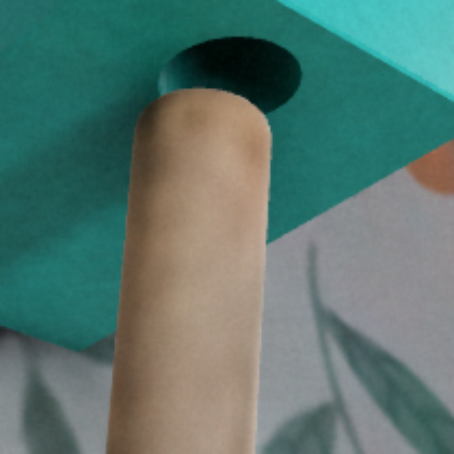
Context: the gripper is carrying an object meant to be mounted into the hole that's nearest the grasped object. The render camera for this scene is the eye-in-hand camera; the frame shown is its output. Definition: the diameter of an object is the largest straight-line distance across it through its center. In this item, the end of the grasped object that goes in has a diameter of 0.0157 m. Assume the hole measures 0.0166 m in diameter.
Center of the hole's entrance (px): [230, 81]
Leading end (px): [205, 102]
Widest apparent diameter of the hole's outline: 145 px
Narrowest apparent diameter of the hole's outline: 85 px
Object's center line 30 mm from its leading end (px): [188, 345]
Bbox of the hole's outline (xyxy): [158, 36, 301, 122]
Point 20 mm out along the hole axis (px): [244, 230]
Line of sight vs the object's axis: 61°
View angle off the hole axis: 54°
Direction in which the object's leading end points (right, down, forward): [0.07, -0.92, 0.38]
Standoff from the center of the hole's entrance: 1.3 mm
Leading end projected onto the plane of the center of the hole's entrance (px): [204, 93]
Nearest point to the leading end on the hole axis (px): [230, 90]
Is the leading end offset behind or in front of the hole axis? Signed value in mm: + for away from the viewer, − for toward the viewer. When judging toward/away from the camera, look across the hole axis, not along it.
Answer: +1.9
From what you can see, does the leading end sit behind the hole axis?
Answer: Yes
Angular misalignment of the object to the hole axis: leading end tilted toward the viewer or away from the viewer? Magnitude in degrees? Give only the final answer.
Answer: Toward, 6°
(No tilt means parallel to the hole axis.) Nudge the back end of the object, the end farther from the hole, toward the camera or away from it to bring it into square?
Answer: Toward the camera
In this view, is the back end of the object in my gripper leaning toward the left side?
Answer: Yes
